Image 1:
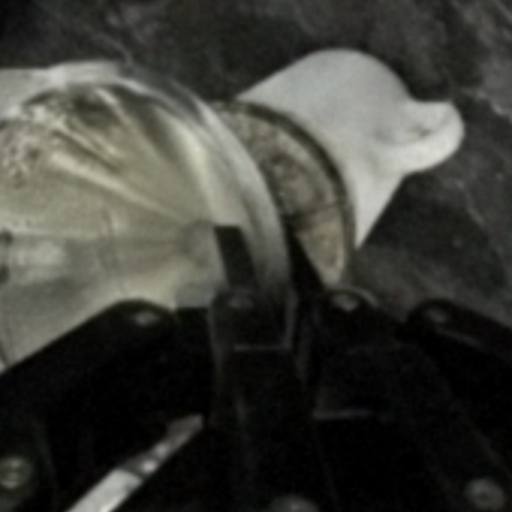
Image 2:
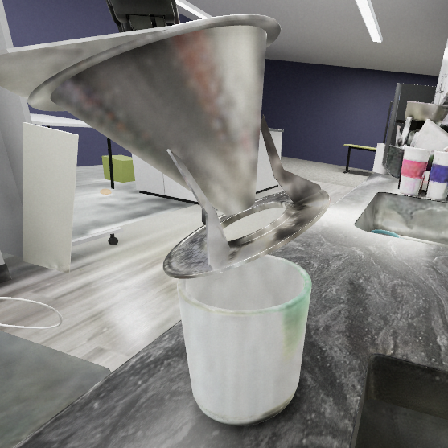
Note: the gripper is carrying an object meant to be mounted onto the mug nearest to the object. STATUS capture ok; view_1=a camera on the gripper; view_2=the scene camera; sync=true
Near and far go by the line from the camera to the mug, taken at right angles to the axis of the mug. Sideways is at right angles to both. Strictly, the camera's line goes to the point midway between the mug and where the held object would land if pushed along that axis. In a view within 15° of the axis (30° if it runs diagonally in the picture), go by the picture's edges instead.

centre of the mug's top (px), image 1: (267, 198)
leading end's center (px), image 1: (218, 239)
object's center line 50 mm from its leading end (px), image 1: (150, 257)
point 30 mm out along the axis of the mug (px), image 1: (228, 235)
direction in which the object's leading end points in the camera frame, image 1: [0.55, -0.05, 0.83]
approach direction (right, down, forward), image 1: [0.63, -0.45, 0.63]
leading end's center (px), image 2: (249, 226)
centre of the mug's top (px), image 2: (248, 277)
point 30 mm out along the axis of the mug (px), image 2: (249, 232)
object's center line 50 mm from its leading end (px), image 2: (205, 140)
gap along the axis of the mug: 34 mm
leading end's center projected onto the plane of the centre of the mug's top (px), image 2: (248, 278)
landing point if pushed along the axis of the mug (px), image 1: (264, 197)
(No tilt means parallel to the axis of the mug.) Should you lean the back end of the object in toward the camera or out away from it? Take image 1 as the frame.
away
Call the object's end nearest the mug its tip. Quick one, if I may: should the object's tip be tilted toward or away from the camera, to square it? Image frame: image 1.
Toward
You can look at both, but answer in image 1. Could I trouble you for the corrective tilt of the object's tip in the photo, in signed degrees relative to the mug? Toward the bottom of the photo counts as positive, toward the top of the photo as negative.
-11°
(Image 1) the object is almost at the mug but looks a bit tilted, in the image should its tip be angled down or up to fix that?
its tip should be angled up.
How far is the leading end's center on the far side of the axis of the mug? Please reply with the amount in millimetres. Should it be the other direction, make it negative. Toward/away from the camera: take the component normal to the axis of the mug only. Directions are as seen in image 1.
1
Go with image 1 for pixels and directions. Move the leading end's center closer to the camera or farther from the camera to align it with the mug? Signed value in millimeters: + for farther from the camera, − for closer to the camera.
-1
